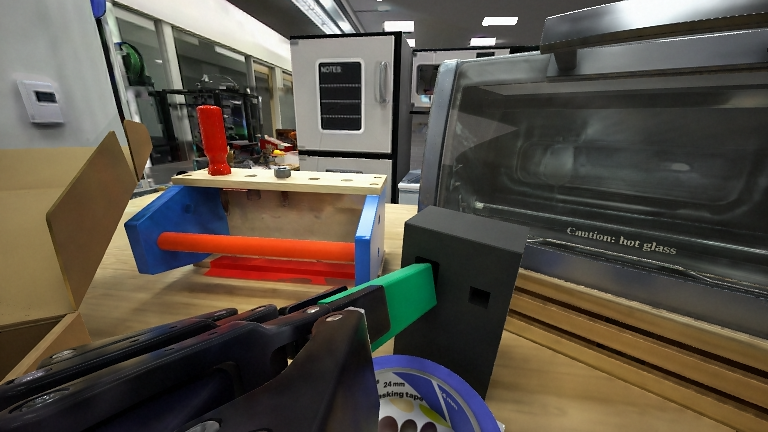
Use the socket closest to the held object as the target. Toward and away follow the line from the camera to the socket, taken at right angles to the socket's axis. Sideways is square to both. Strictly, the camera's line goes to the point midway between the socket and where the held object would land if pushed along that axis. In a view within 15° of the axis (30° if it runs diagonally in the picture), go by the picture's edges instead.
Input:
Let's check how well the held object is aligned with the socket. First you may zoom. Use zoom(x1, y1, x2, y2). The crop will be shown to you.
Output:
zoom(360, 190, 510, 340)
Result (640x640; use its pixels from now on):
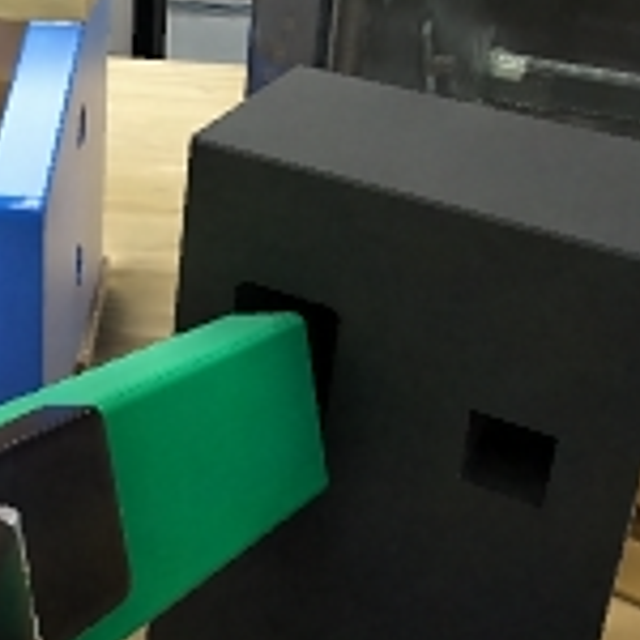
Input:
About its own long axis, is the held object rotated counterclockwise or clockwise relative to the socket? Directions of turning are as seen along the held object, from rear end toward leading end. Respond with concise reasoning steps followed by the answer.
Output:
Across its leading end, its midline runs from (262, 313) to (286, 489)
Matched to the socket, that would run from (292, 318) to (257, 482)
So it's rolled about 21° counterclockwise
Final answer: counterclockwise
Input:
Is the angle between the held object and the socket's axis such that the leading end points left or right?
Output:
right
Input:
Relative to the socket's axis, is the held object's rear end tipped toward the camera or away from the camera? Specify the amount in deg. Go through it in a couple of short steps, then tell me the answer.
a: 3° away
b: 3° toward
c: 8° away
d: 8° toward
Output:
If it were straight, the held object would be seen about 38° from end-on
It's seen about 30° from end-on
Its rear end leans 38 - 30 = 8° toward the camera, so its leading end points away from the camera
Final answer: d
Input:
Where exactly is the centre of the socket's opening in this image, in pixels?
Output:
(277, 377)
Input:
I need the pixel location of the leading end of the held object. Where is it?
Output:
(274, 401)
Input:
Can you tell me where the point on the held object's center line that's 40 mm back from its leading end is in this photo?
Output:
(143, 474)
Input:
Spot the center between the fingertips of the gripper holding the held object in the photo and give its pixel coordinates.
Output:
(12, 489)
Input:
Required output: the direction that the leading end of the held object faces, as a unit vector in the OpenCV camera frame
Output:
[0.56, -0.05, 0.83]
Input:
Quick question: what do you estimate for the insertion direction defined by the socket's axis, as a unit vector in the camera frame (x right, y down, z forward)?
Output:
[0.51, -0.28, 0.81]
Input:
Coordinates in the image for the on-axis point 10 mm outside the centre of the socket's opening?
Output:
(252, 406)
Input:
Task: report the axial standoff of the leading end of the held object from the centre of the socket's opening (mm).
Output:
3.6 mm
